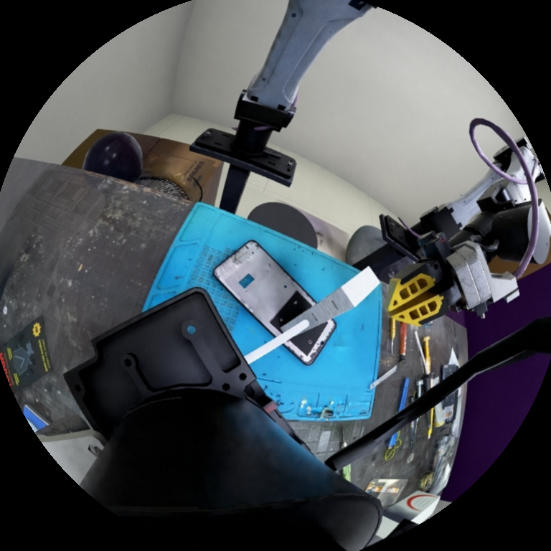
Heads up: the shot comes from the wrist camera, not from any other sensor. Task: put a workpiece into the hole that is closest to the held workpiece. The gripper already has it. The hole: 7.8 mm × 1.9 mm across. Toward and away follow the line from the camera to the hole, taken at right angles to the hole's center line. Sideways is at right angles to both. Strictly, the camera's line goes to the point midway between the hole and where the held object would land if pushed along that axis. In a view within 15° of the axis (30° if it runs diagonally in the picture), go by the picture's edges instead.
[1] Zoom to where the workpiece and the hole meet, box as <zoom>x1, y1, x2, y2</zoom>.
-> <zoom>240, 280, 340, 380</zoom>
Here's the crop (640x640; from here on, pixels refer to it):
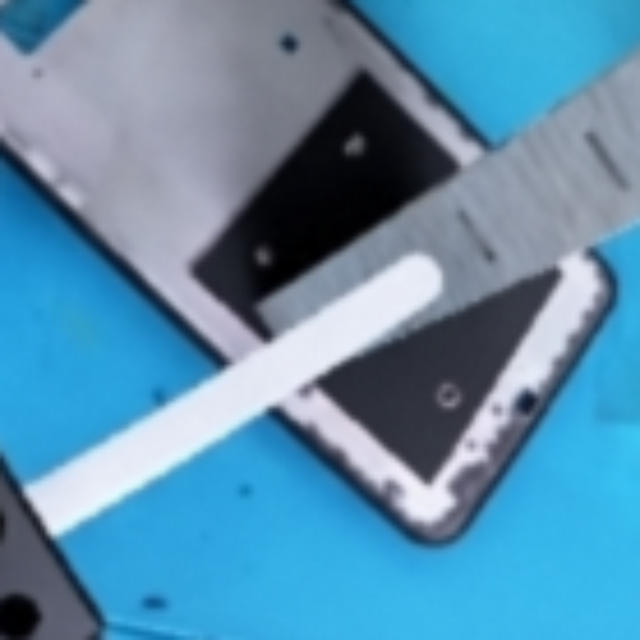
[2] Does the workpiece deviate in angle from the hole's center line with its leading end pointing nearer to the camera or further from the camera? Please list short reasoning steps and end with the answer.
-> If it were straight, the workpiece would be seen about 59° from end-on
It's seen about 69° from end-on
Its rear end leans 69 - 59 = 10° further from the camera, so its leading end points nearer to the camera
Answer: Nearer
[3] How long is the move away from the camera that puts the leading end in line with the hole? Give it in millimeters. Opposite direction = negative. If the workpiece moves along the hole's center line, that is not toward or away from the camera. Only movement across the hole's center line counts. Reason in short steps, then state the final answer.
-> Leading end at x=436, y=266, hole at x=476, y=236
Gap along the axis ≈ 5.6 mm
Pushed straight in, it lands at x=466, y=245
Its miss has a component of 14.0 px further from the camera
Scale that way ≈ 4.1 px/mm
Offset = 14.0 / 4.1 = 3.4 mm
Answer: -3.4
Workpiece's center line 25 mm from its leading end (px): x=279, y=368
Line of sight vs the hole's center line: 57°
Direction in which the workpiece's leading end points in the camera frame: [0.83, -0.44, 0.34]
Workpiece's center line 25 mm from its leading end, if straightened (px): x=291, y=367
